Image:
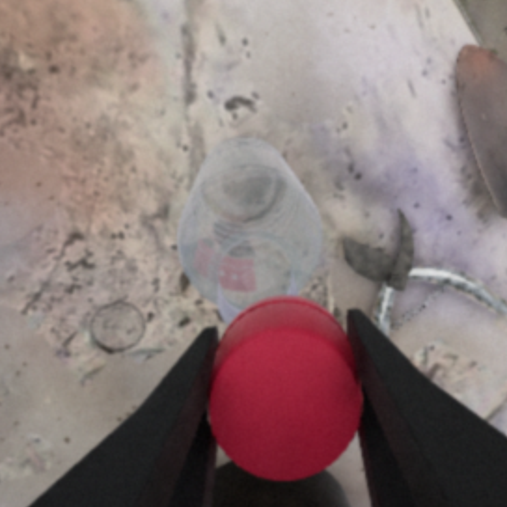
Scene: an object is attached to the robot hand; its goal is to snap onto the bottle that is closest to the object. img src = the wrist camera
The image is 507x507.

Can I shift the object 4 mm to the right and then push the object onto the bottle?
No. That move goes the wrong way. Tilt the object's back end 5° to the right and 7° further from the camera, pivoting on its leading end. Shift the object 4 mm to the left. Then push it straight on.

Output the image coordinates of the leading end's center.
(284, 361)

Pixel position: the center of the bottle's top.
(258, 298)

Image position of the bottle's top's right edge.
(298, 290)

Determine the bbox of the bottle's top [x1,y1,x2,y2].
[217, 259, 297, 335]

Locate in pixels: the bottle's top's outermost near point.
(252, 259)

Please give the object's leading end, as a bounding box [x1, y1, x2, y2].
[217, 294, 352, 428]

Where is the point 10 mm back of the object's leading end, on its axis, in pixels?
(284, 385)

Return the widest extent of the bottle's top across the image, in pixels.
82

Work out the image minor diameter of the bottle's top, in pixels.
75

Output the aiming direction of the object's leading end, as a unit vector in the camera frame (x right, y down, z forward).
[-0.02, -0.02, 1.00]

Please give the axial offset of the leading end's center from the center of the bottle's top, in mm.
34

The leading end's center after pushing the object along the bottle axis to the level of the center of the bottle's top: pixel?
(272, 295)

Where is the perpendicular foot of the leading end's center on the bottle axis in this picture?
(265, 365)
